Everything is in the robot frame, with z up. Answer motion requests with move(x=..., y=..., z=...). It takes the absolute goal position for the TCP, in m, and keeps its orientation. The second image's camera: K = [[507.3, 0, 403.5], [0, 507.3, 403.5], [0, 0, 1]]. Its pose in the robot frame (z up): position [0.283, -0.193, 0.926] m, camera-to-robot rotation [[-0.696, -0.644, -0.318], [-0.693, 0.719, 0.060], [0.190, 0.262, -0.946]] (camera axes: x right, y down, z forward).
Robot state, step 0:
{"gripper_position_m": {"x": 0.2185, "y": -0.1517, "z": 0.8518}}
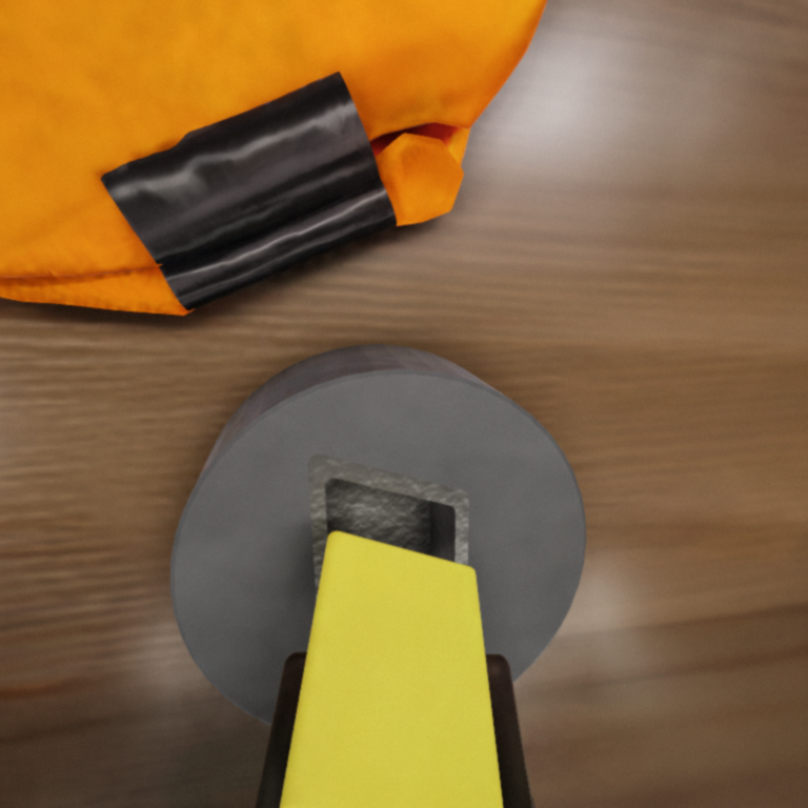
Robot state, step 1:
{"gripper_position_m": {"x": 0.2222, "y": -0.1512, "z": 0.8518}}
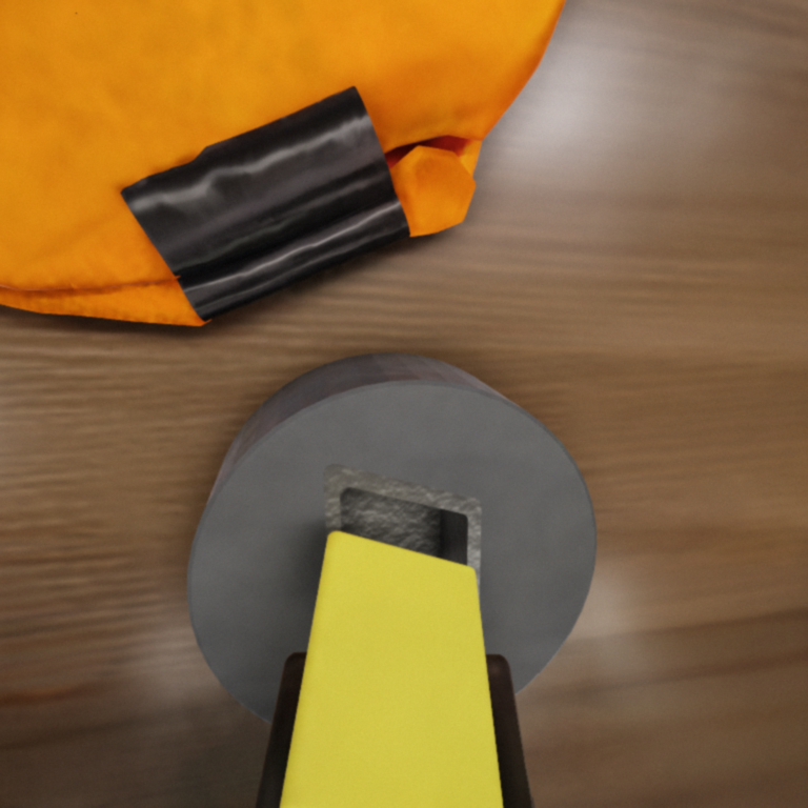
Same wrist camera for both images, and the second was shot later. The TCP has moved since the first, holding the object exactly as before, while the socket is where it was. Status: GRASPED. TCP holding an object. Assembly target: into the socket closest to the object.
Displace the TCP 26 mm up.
move(x=0.2222, y=-0.1512, z=0.8778)
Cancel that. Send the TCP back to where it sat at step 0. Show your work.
Now at {"x": 0.2222, "y": -0.1512, "z": 0.8518}
Move by {"x": -0.0037, "y": -0.0005, "z": 0.0000}
x: 0.2222 - 0.0037 = 0.2185
y: -0.1512 - 0.0005 = -0.1517
z: 0.8518 + 0.0000 = 0.8518
Answer: move(x=0.2185, y=-0.1517, z=0.8518)
